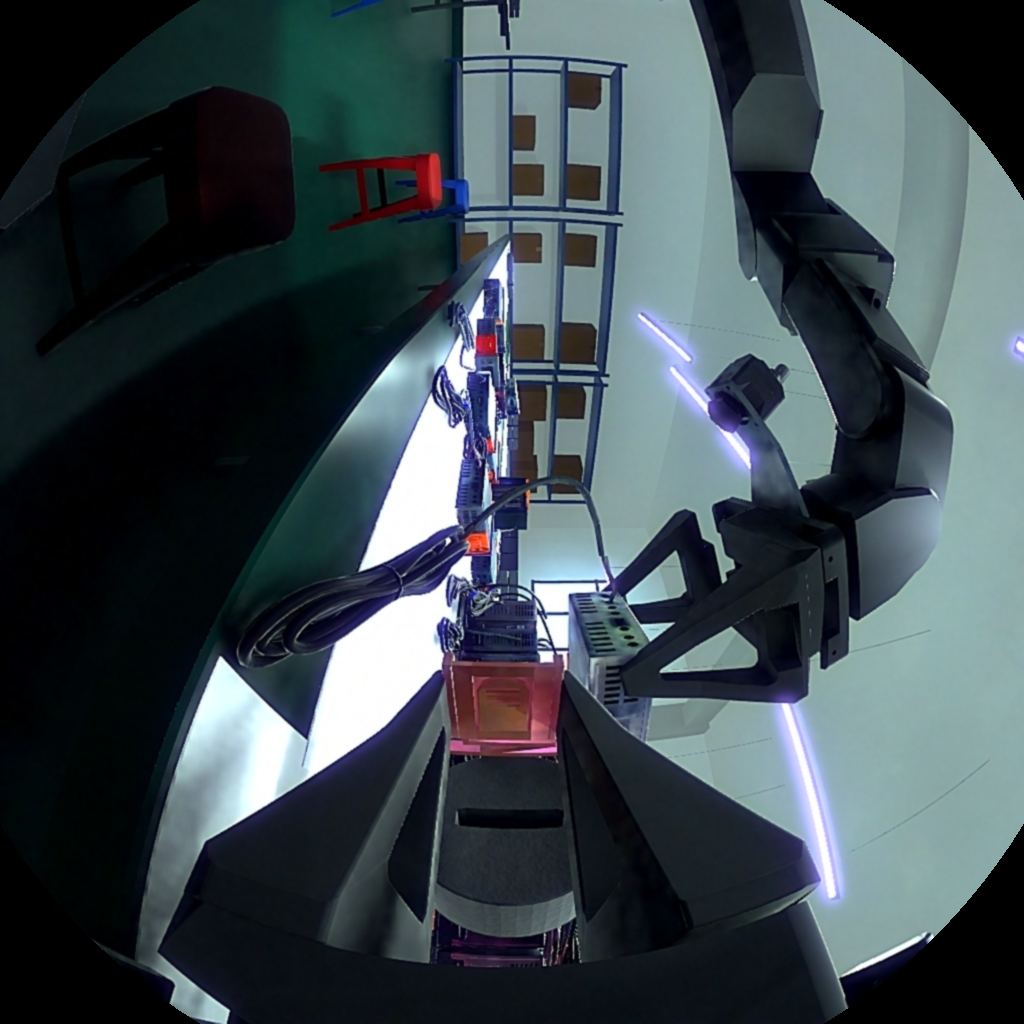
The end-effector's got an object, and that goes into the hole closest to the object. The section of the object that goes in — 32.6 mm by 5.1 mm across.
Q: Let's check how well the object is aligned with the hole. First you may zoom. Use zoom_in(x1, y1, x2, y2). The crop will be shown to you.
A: zoom_in(330, 540, 650, 860)
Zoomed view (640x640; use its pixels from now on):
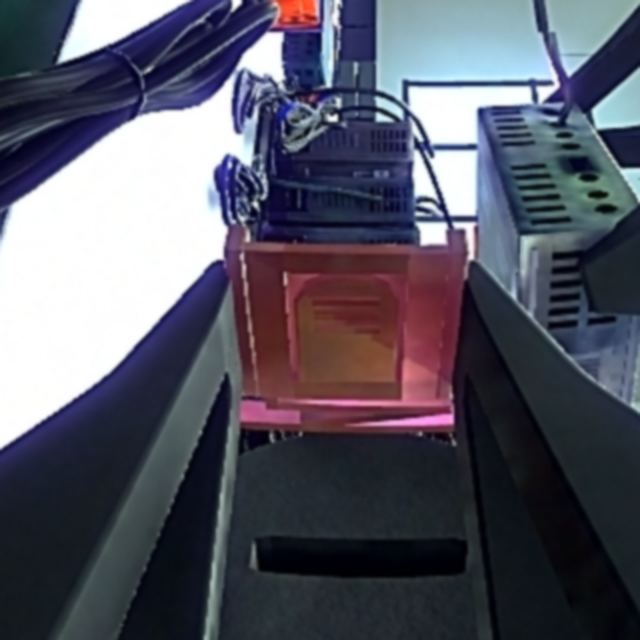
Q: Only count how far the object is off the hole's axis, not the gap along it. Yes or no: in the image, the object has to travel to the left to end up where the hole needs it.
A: No
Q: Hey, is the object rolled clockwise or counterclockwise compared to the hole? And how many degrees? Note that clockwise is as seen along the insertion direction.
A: counterclockwise, 0.3 deg
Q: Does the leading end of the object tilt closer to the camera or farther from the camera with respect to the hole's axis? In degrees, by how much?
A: farther, 11.0 deg
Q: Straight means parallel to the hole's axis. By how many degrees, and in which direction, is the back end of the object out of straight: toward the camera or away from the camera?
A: 11.0°, toward the camera
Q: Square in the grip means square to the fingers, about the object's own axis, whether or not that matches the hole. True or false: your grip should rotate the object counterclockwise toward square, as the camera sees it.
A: True
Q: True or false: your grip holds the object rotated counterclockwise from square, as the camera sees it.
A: False
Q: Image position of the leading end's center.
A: (348, 422)
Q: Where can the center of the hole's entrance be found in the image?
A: (361, 557)
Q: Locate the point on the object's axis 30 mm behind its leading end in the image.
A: (346, 277)
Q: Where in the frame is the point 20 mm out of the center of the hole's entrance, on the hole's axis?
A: (361, 481)
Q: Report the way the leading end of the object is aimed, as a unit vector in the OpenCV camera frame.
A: [0.00, 0.94, 0.34]
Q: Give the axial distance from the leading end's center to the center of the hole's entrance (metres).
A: 0.033 m
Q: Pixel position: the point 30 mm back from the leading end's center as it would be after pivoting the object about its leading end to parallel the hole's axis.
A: (348, 250)
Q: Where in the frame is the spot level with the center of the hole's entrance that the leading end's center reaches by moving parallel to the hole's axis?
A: (349, 558)
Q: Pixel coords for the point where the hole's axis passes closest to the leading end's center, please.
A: (362, 421)
